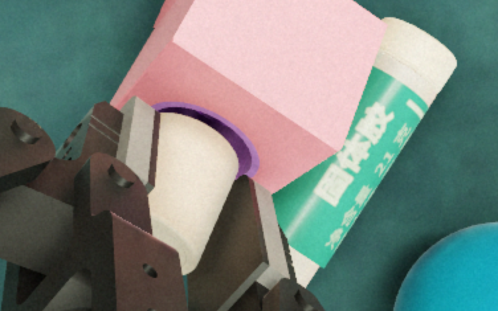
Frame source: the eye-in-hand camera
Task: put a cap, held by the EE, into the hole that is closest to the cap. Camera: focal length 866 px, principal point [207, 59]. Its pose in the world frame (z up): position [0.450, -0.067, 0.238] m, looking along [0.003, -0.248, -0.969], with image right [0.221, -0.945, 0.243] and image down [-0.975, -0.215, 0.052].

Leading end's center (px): [187, 149]
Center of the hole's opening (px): [199, 144]
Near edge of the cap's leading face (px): [201, 121]
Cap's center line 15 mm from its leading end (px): [161, 201]
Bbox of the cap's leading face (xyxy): [136, 112, 239, 185]
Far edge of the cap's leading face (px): [174, 175]
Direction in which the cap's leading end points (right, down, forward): [0.36, -0.69, 0.63]
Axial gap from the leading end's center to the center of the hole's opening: 2.9 mm
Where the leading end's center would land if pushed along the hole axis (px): [192, 140]
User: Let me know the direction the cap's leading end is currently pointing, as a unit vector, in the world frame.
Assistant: [0.75, -0.35, -0.56]
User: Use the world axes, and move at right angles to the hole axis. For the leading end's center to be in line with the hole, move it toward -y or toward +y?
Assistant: -y
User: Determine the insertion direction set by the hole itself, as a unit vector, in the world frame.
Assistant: [0.78, -0.35, -0.52]
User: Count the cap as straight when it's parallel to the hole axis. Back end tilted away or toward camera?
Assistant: toward
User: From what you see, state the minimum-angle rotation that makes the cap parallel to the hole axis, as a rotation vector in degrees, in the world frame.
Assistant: [-1, -3, 0]
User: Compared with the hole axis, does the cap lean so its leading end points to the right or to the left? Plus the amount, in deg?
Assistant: 1 degree left
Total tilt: 3 degrees
